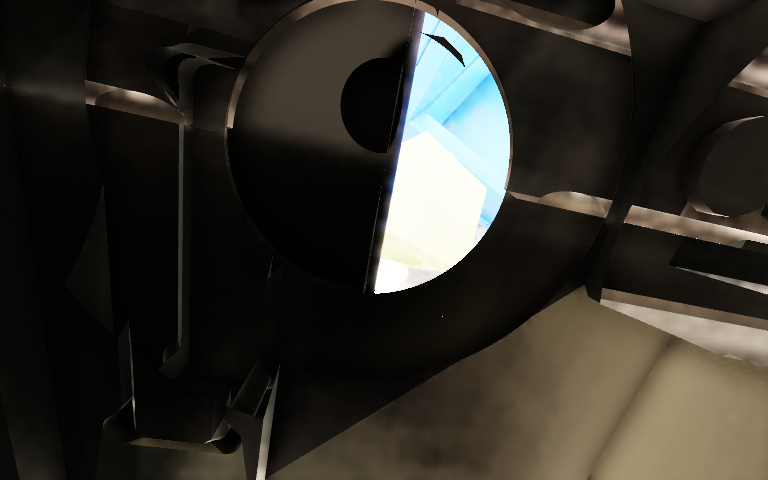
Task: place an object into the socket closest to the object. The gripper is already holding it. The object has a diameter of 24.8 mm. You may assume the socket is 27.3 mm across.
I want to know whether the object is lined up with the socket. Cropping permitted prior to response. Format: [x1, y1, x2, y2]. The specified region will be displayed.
[300, 190, 430, 320]
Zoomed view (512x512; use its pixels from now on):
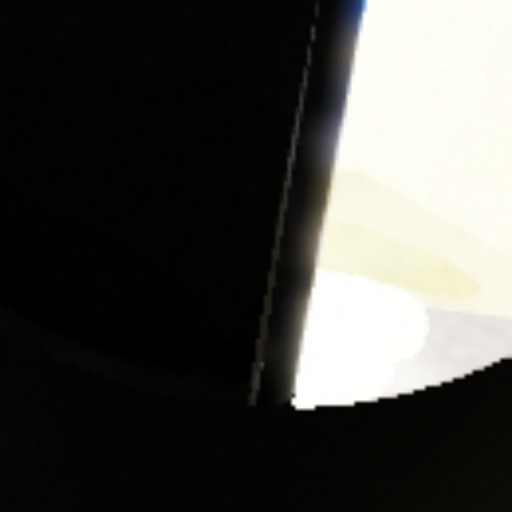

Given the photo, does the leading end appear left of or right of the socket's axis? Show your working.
Leading end at (324, 297), socket at (370, 256)
Gap along the axis ≈ 6.3 mm
Pushed straight in, it lands at (341, 247)
Its miss has a component of 30.3 px left
Scale that way ≈ 8.38 px/mm
Offset = 30.3 / 8.38 = 3.6 mm
=> left

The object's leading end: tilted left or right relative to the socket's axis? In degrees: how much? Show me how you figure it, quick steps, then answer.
Leading end at (324, 297)
10 mm back along its center line: (311, 380)
If it were straight, that would be at (296, 378)
The difference has a component of 14.9 px right
At about 8.67 px/mm, that's 14.9 / 8.67 = 1.7 mm
Its tail end leans asin(1.7 / 10) = 10° that way, so its leading end points left
=> left, 10°

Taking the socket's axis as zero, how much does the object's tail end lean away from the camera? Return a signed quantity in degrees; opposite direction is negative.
-5

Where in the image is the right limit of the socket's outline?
(480, 294)

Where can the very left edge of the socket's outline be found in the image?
(262, 219)

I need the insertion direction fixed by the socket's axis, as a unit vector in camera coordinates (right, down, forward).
[0.32, -0.91, 0.24]

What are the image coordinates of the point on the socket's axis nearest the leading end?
(353, 306)
